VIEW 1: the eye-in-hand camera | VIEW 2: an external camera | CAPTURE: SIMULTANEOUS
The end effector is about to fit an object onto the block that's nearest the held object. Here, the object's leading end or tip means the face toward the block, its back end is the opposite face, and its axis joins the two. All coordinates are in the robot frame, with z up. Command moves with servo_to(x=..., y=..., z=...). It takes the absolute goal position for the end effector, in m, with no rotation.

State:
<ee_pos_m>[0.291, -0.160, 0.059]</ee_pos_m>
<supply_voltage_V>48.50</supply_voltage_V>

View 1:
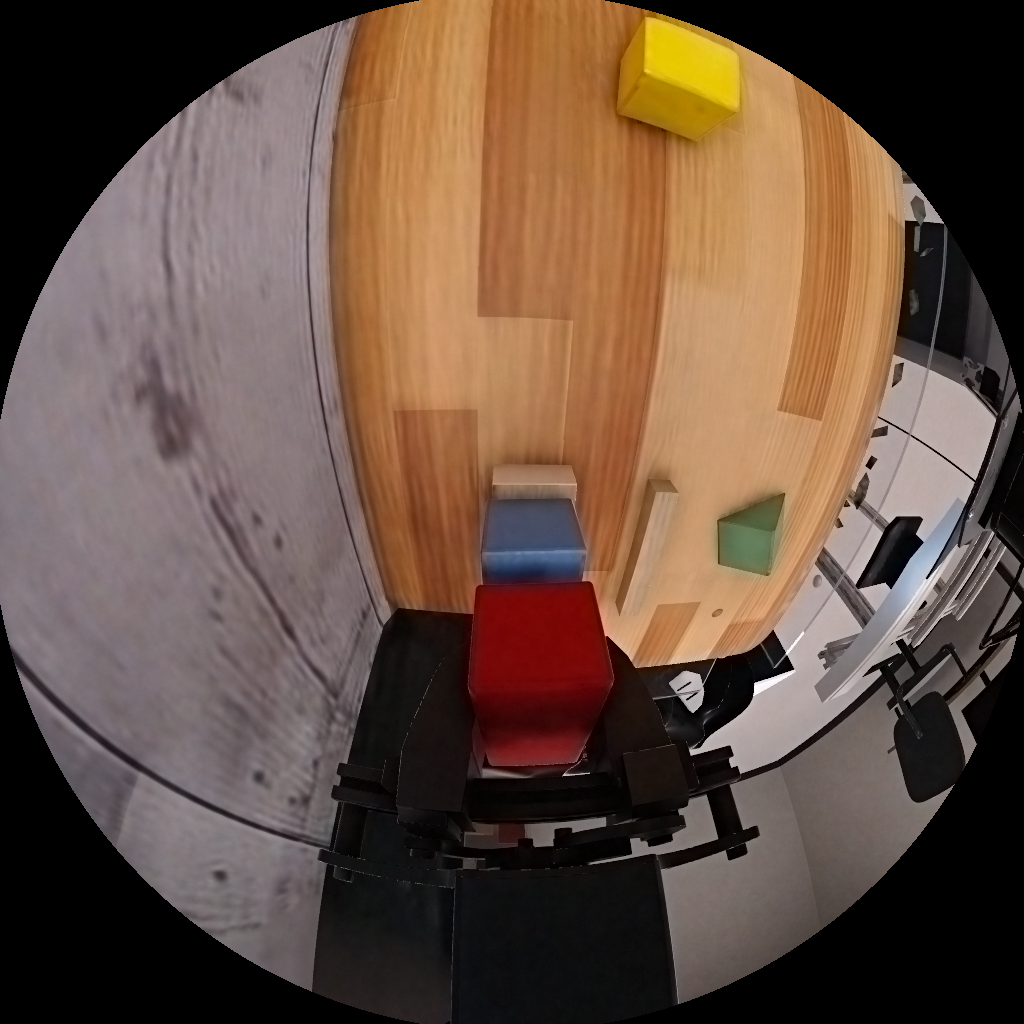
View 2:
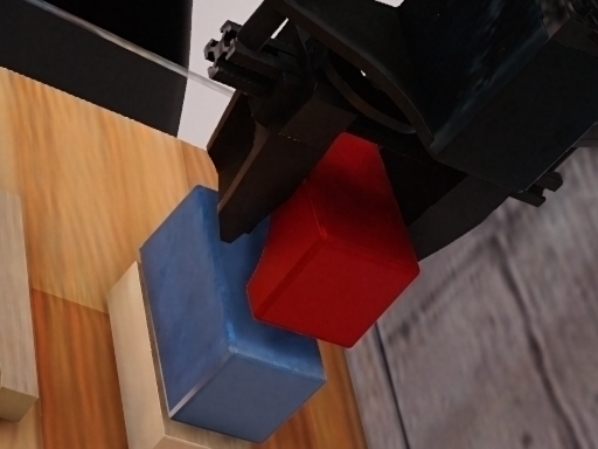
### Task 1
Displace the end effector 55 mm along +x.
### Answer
servo_to(x=0.346, y=-0.160, z=0.059)

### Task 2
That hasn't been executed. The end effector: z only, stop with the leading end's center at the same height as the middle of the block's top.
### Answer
servo_to(x=0.291, y=-0.160, z=0.051)
